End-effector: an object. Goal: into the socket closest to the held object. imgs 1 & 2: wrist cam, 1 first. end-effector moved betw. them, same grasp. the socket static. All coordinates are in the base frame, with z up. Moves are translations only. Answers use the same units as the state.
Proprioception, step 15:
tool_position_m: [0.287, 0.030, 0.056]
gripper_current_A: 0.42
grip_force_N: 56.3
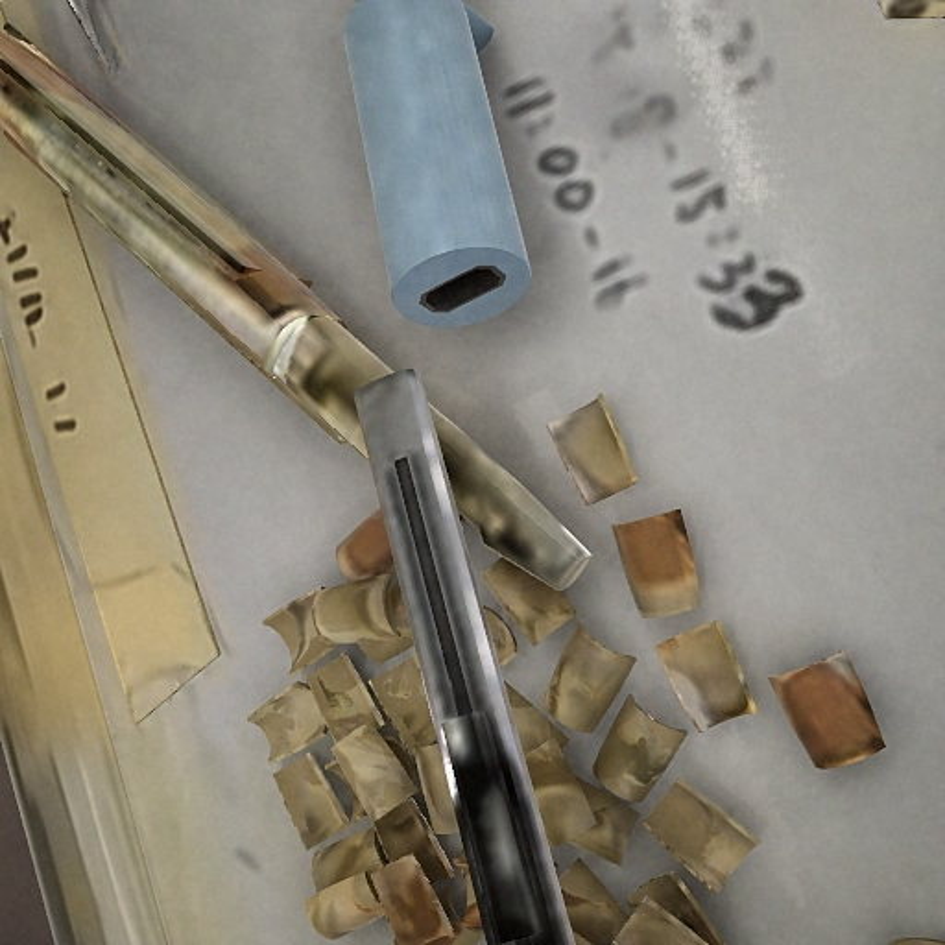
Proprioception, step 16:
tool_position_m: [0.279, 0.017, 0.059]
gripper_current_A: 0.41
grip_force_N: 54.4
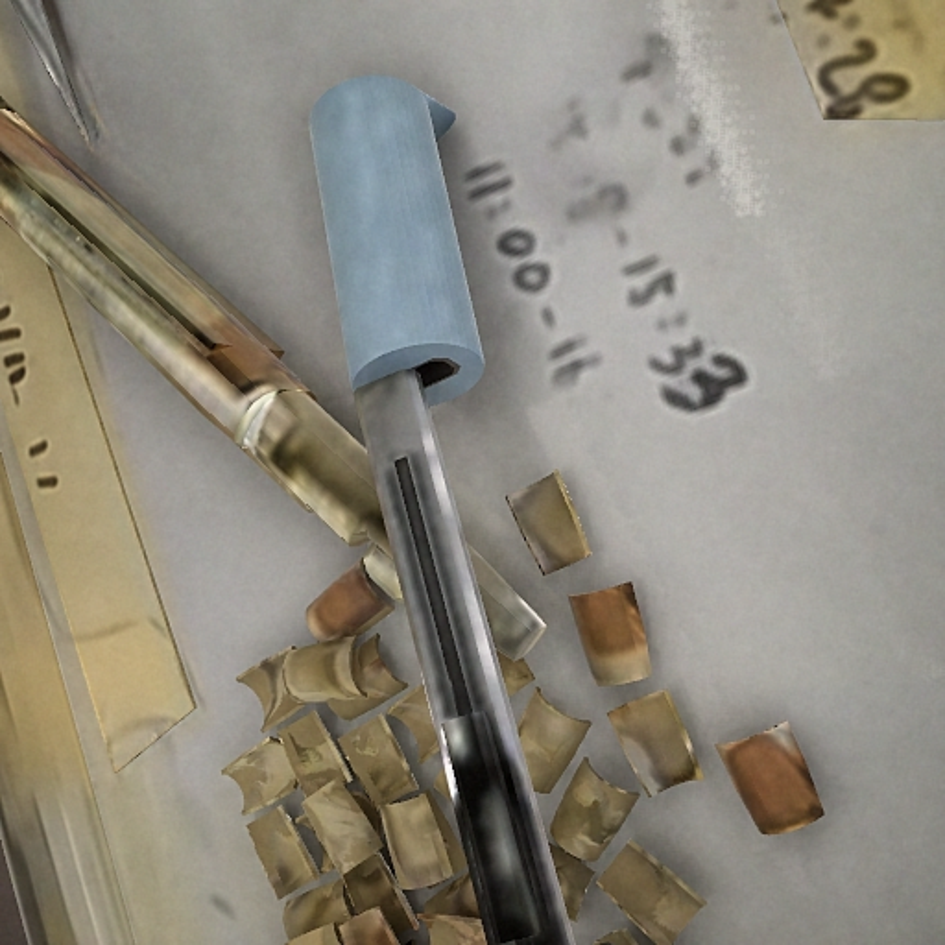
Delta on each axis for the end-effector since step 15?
[-0.008, -0.013, 0.003]

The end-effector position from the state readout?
[0.279, 0.017, 0.059]
